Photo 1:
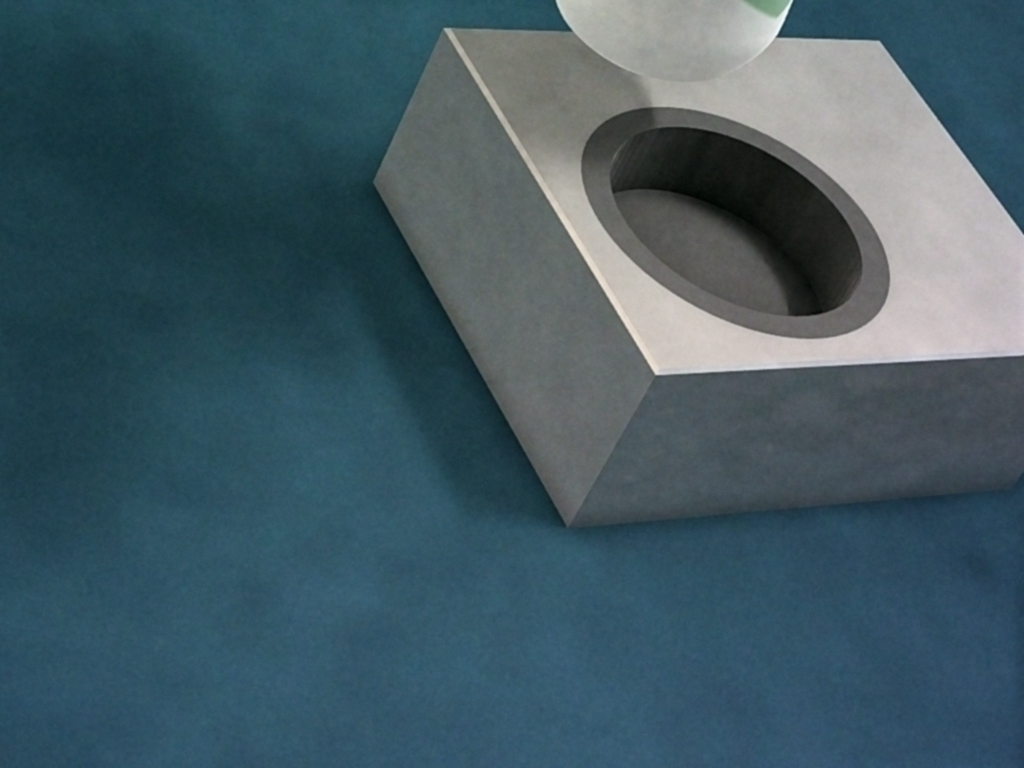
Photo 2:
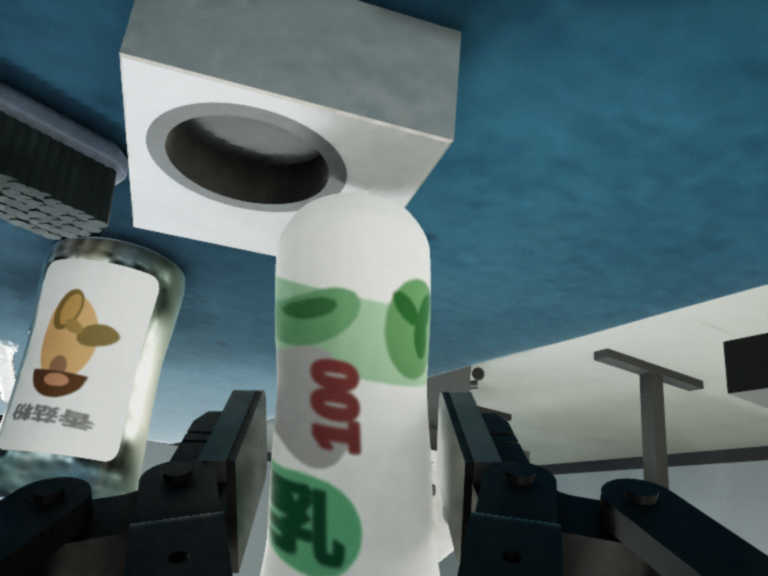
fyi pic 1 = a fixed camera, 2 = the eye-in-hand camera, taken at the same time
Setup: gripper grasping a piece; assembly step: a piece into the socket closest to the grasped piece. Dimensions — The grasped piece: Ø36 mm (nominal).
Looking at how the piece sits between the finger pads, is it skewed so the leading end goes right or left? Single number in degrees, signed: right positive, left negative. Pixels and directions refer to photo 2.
-0.4

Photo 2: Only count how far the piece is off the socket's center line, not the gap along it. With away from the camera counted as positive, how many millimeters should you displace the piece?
5.7 mm

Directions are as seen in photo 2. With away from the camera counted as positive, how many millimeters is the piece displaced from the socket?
-5.7 mm

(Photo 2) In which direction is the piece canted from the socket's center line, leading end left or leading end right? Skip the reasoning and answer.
left

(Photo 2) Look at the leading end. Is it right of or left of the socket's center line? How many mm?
right, 27.2 mm
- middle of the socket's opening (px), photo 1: x=737, y=218
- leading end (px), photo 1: x=640, y=45
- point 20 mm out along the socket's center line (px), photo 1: x=796, y=116
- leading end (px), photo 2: x=353, y=209
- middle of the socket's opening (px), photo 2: x=248, y=164
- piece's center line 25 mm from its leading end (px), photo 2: x=353, y=306
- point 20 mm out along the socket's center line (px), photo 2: x=234, y=235
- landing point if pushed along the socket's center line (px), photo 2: x=358, y=172
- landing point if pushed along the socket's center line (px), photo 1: x=612, y=99

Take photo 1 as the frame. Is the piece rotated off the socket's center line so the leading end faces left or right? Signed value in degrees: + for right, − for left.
4.9

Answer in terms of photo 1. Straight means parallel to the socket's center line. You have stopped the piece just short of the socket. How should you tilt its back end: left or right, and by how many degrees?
Right, 4.9°

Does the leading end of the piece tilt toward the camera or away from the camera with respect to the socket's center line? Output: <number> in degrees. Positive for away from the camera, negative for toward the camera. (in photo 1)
-3.4

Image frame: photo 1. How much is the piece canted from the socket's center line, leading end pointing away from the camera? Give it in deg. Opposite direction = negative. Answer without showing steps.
-3.4
